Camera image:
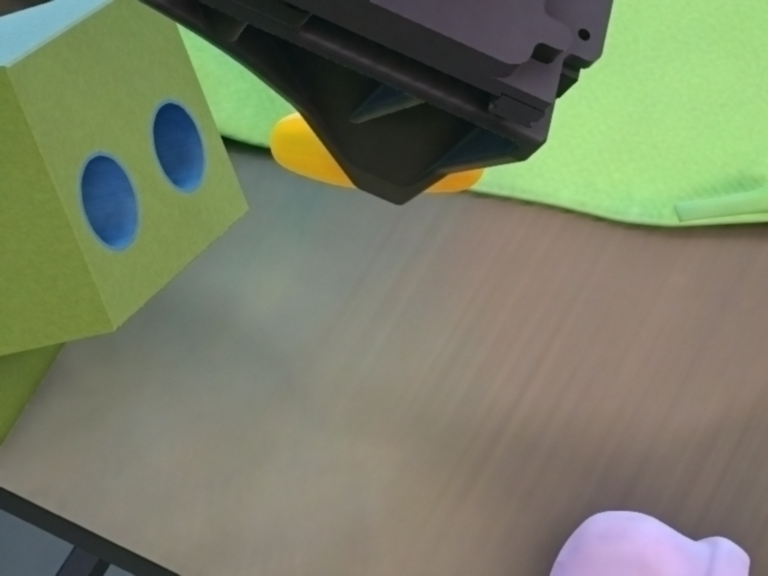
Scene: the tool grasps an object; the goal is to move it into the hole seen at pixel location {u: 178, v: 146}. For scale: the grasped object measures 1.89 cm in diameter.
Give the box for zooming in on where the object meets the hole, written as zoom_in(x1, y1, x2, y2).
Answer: zoom_in(120, 40, 340, 260)
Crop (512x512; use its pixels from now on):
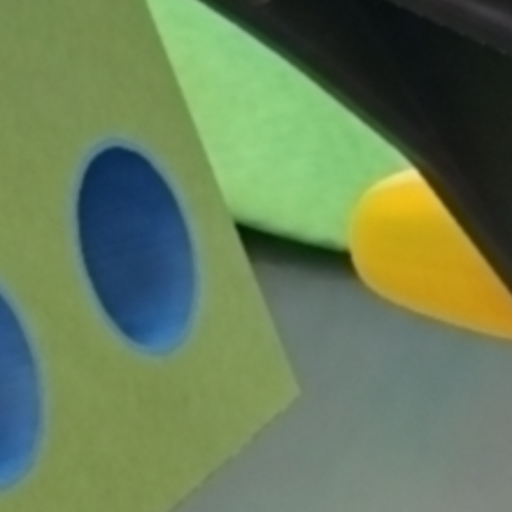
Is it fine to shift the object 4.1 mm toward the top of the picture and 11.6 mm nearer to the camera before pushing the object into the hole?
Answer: Not yet. Swing the object's tail end 16° toward the top of the picture and 4° nearer to the camera, pivoting on its leading end. Then make that move, and push it straight in.
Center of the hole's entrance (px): (136, 247)
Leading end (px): (356, 234)
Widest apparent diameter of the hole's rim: 205 px
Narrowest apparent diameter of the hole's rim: 107 px
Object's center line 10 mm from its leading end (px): (451, 240)
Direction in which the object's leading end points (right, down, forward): [-0.93, -0.08, 0.35]
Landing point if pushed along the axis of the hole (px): (207, 272)
